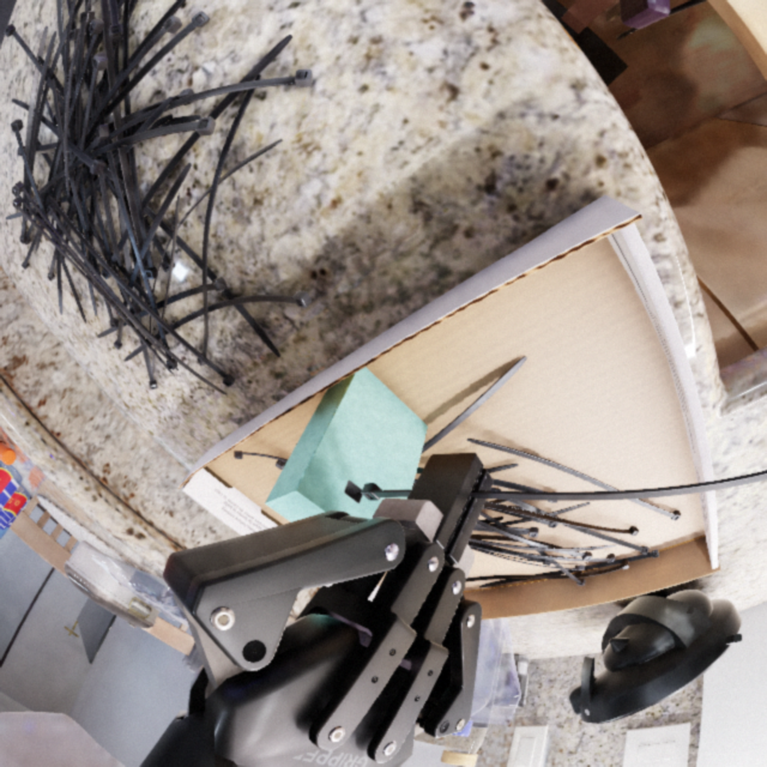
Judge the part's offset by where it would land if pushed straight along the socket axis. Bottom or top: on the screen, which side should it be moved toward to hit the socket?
top
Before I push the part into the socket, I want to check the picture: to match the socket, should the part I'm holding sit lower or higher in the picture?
higher
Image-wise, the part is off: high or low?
Low
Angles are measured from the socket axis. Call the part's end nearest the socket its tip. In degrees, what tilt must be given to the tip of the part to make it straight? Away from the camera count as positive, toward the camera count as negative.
-3°
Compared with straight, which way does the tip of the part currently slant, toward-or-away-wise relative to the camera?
Away from the camera
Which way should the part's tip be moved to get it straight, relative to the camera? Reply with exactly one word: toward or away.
toward
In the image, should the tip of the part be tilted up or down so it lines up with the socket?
down
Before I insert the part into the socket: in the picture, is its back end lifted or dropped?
Dropped
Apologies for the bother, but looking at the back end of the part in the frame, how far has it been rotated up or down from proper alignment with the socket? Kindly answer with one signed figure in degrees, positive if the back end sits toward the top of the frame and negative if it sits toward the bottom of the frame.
-14°
